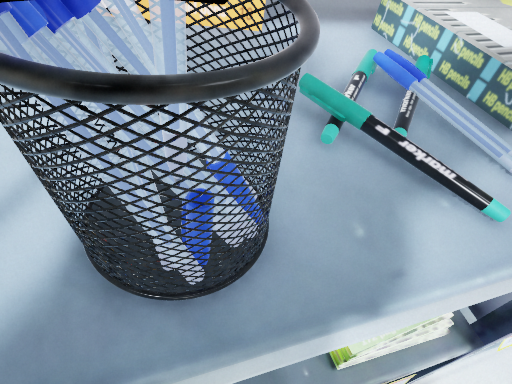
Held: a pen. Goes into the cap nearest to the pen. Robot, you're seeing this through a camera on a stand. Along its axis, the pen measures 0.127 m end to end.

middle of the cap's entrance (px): [200, 197]
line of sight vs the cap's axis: 41.8°
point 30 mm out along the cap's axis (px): [202, 123]
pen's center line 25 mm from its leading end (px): [174, 126]
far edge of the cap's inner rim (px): [200, 189]
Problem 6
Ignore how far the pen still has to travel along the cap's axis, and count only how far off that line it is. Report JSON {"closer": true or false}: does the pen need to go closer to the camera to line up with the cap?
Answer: {"closer": true}
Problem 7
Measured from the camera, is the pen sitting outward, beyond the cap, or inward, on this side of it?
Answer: Outward
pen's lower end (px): [178, 188]
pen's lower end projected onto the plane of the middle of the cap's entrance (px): [178, 190]
